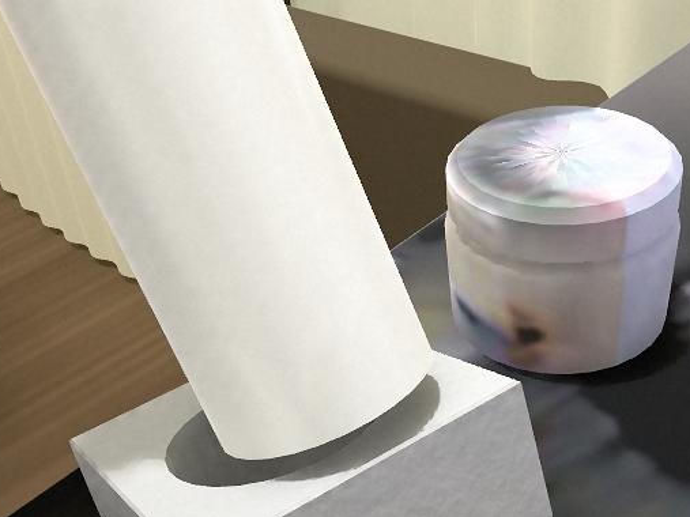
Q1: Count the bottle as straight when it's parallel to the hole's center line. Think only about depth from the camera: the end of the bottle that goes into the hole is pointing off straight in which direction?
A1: Toward the camera

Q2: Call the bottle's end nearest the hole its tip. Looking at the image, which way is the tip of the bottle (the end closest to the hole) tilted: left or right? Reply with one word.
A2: right

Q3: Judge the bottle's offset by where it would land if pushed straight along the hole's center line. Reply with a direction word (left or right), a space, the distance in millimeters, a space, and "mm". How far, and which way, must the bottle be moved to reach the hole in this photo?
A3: left 10.7 mm

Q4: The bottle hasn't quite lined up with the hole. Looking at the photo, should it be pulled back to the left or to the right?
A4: It should be pulled back to the left.

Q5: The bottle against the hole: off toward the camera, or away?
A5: toward the camera

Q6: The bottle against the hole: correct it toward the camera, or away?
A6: away

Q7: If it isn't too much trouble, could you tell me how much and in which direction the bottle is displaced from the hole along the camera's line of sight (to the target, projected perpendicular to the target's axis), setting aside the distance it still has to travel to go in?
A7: 6.7 mm toward the camera
